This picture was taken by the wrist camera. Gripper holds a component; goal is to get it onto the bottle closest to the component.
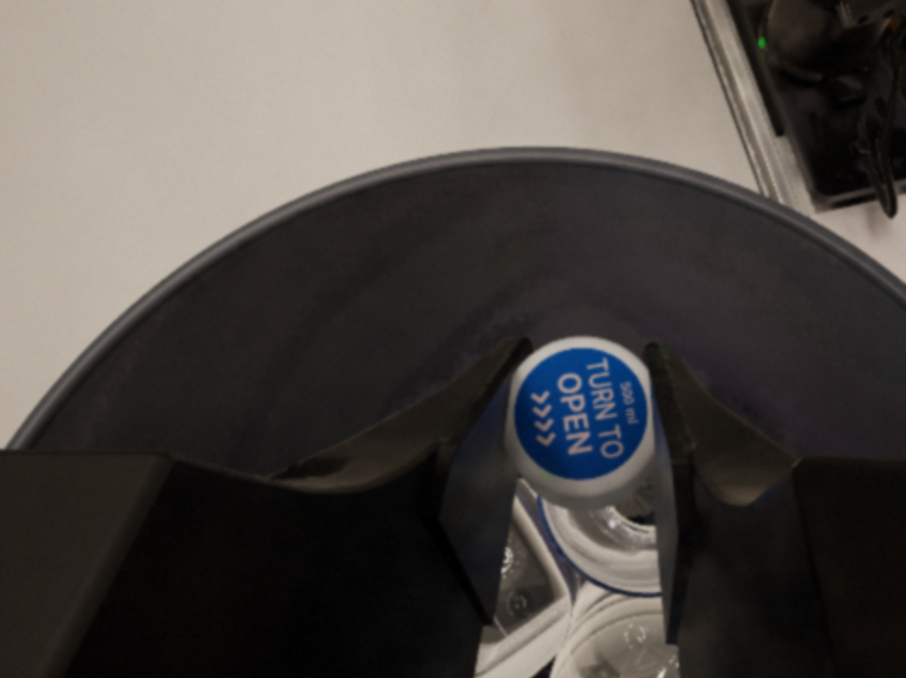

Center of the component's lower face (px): (585, 431)
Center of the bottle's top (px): (654, 478)
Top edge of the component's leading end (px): (586, 358)
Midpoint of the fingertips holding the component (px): (586, 333)
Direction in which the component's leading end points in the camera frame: [0.04, 0.43, 0.90]
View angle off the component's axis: 13°
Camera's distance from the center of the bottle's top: 15.1 cm
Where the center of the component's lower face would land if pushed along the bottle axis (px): (586, 435)

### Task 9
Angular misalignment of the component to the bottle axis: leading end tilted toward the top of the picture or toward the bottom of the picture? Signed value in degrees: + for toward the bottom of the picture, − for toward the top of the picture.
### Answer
8

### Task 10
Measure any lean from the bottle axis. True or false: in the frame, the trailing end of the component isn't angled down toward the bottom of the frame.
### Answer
True

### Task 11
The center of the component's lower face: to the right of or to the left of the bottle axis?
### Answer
Left

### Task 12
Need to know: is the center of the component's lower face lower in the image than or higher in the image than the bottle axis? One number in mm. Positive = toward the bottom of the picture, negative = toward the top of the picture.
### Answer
-9

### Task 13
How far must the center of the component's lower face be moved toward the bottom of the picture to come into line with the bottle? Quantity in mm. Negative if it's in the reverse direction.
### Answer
9

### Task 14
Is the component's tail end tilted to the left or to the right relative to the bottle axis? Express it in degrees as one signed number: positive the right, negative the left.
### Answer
-1
